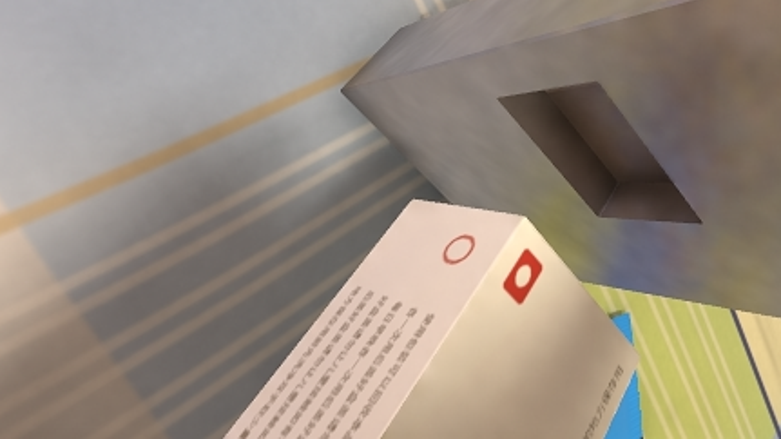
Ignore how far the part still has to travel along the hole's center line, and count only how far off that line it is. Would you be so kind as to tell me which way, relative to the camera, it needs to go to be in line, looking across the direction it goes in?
Away from the camera
